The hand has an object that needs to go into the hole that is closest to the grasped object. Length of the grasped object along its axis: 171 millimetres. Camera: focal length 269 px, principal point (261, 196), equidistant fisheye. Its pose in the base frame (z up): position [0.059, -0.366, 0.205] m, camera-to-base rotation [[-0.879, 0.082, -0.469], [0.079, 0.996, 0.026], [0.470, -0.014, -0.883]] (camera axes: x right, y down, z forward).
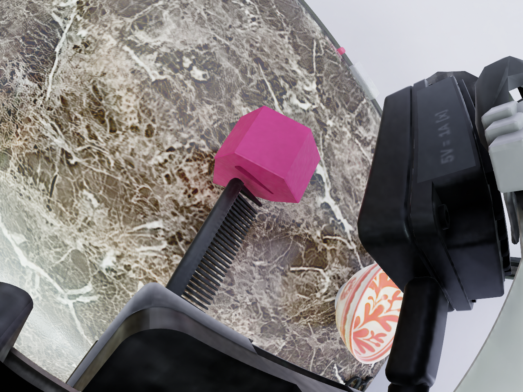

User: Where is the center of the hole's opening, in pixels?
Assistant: (255, 180)
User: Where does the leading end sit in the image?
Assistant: (248, 190)
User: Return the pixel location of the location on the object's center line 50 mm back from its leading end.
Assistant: (209, 263)
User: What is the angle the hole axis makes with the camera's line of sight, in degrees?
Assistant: 73 degrees
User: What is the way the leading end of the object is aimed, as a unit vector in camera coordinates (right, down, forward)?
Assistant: [0.35, -0.71, 0.62]
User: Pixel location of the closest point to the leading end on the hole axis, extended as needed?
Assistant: (250, 189)
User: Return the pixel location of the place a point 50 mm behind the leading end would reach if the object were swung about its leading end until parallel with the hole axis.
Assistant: (205, 267)
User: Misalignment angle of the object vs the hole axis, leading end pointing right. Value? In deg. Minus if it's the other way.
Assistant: -1
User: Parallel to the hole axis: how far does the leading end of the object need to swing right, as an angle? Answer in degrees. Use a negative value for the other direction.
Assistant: 1
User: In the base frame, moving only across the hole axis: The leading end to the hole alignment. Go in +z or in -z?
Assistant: +z
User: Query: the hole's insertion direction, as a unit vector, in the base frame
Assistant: [-0.60, -0.80, 0.00]
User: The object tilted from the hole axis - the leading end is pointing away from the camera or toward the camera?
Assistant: away
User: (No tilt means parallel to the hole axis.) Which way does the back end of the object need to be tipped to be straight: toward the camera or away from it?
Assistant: The back end needs to be tipped away from the camera.
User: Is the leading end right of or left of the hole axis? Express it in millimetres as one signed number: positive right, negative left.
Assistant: 0
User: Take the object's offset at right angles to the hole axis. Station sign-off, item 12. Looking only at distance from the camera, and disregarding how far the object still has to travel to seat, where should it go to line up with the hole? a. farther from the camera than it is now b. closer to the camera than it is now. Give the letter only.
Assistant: b
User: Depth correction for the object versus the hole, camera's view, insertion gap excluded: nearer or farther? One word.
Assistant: nearer
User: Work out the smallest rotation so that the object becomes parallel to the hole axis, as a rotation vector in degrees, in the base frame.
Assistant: [-18, 13, 7]
